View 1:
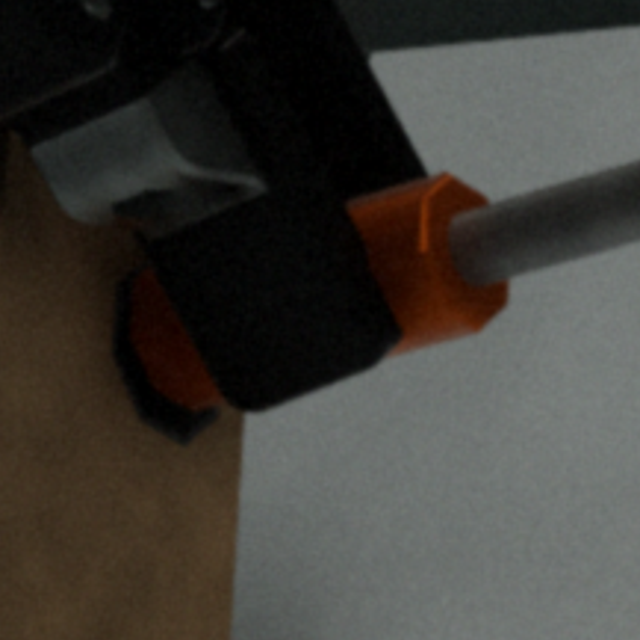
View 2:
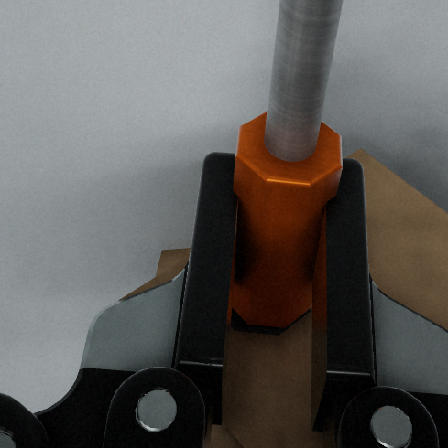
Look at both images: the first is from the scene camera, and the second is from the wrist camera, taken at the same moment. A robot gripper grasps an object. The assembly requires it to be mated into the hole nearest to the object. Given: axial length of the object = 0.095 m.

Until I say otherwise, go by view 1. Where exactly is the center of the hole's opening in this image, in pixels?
[167, 351]
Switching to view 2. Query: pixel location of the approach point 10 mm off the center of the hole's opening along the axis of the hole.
[264, 255]
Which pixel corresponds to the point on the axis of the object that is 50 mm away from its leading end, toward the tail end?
[297, 93]
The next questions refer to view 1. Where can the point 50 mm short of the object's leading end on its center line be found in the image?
[548, 227]
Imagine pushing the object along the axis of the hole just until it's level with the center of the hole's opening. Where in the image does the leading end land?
[154, 339]
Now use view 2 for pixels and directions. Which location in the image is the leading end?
[268, 290]
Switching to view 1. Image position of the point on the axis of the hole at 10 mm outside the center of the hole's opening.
[241, 333]
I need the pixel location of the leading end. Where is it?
[171, 335]
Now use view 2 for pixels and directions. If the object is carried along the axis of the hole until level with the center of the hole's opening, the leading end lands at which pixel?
[267, 297]
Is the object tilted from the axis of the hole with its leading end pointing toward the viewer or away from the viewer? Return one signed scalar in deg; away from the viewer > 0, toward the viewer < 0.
2.0
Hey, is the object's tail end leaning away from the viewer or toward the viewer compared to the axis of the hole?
Toward
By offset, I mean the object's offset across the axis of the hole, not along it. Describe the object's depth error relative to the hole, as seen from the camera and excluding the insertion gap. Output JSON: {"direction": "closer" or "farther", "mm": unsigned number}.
{"direction": "closer", "mm": 1.9}
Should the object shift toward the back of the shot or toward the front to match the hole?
Toward the back
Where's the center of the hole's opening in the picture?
[260, 288]
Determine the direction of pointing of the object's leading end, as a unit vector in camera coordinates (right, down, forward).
[-0.06, 0.74, 0.67]
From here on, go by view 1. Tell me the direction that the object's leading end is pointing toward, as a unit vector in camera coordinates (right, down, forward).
[-0.79, 0.23, 0.57]
